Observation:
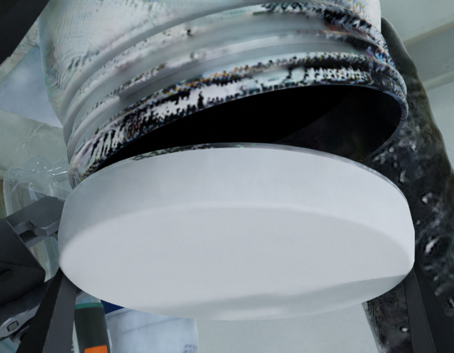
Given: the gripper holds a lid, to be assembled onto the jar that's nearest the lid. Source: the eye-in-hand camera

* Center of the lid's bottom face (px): (234, 233)
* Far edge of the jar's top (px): (252, 209)
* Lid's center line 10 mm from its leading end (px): (234, 269)
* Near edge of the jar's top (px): (230, 97)
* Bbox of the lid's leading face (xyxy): [62, 142, 408, 283]
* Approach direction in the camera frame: [-0.24, -0.92, 0.31]
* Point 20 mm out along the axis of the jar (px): (265, 245)
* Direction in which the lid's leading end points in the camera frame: [0.01, -0.87, 0.49]
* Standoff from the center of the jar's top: 13.8 mm
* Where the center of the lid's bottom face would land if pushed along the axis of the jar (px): (221, 184)
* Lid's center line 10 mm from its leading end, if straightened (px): (244, 270)
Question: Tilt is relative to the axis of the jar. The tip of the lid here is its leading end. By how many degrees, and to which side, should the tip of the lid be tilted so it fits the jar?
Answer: 13° to the left
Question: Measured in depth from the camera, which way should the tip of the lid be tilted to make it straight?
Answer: Toward the camera
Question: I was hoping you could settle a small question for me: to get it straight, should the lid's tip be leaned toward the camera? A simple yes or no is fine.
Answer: Yes
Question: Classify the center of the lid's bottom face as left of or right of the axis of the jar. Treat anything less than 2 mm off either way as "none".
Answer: Left
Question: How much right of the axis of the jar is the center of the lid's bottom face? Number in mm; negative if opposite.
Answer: -7.0
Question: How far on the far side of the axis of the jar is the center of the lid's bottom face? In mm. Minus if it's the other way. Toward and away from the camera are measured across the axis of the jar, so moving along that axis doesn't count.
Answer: 6.1
